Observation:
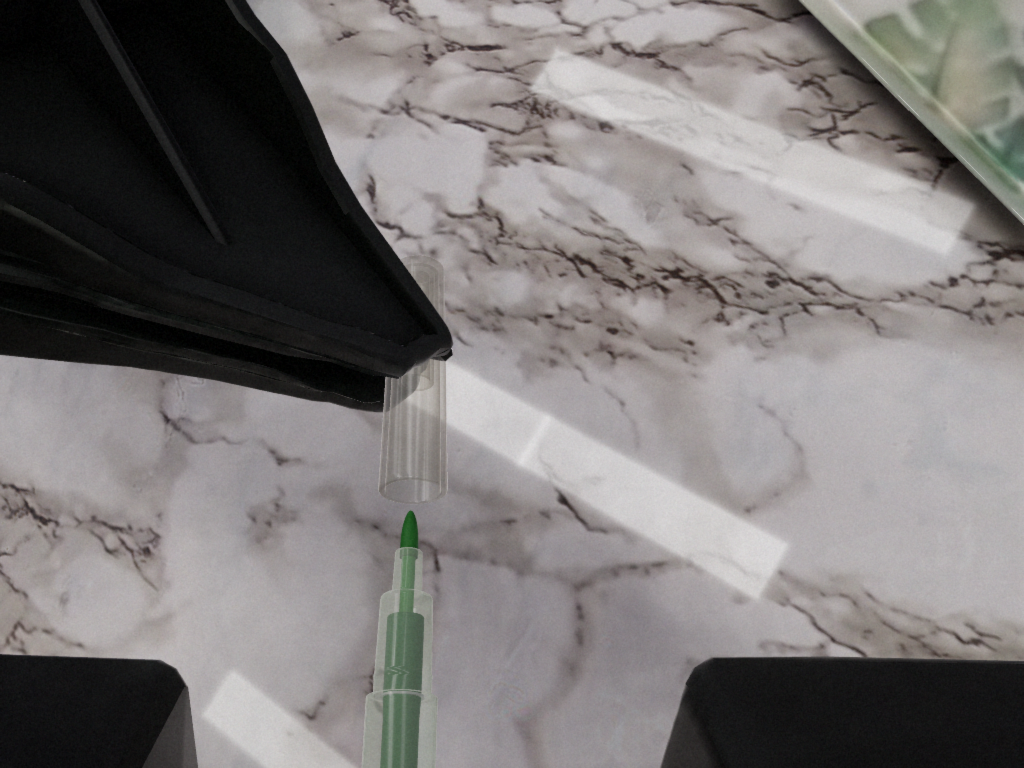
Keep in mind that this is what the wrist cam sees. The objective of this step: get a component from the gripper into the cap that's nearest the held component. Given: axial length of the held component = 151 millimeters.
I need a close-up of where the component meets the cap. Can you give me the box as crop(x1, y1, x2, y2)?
crop(330, 410, 600, 680)
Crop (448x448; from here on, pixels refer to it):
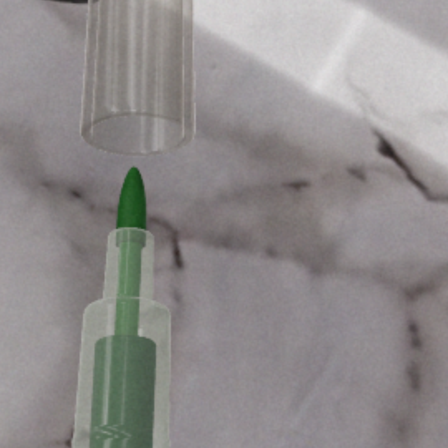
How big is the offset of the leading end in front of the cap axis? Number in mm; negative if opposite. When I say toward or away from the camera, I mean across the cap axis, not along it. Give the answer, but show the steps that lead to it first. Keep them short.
Leading end at (134, 166), cap at (137, 134)
Gap along the axis ≈ 4.4 mm
Pushed straight in, it lands at (135, 121)
Its miss has a component of 13.5 px toward the viewer
Scale that way ≈ 4.28 px/mm
Offset = 13.5 / 4.28 = 3.2 mm
Answer: 3.2
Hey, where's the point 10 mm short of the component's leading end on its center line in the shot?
(129, 275)
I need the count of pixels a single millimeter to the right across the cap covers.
11.0
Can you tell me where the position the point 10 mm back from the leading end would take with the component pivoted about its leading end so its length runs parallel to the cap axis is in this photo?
(131, 275)
